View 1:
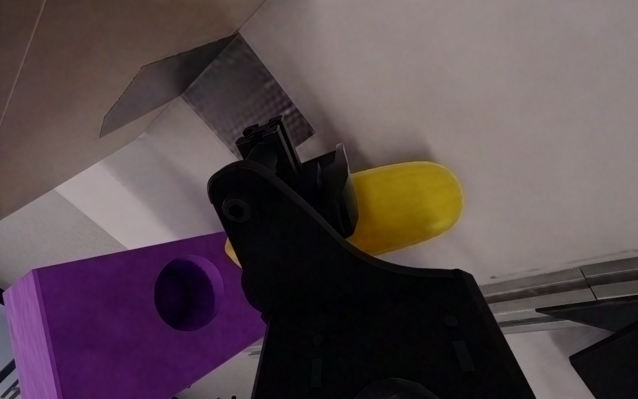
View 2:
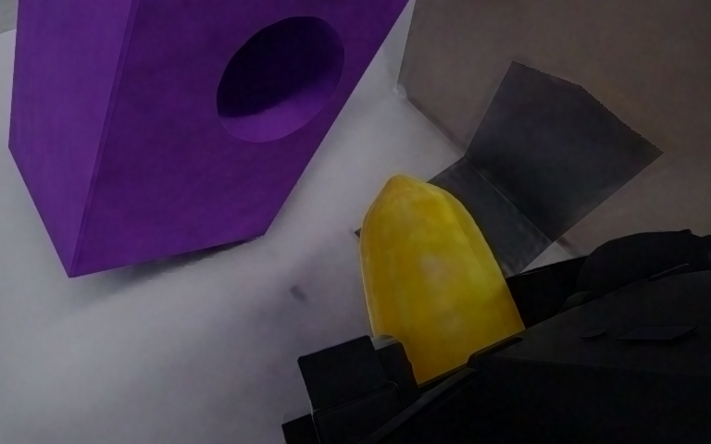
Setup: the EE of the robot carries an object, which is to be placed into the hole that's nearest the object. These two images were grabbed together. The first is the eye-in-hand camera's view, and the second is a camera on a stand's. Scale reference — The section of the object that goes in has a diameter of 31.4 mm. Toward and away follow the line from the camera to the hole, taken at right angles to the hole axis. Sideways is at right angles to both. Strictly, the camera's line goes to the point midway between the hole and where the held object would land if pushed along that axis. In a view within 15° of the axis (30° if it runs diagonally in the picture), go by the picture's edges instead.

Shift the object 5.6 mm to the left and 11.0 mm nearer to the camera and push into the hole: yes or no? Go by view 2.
No. Swing the object's back end 23° to the right and 8° nearer to the camera, pivoting on its leading end. Then make that move, and push it straight in.
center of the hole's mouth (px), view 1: (192, 291)
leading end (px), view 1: (225, 249)
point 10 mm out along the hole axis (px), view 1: (204, 287)
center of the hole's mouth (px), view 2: (285, 86)
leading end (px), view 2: (395, 175)
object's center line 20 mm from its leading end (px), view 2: (421, 257)
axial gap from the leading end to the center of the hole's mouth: 31.3 mm
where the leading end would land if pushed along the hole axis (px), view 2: (320, 91)
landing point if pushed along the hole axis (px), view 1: (185, 265)
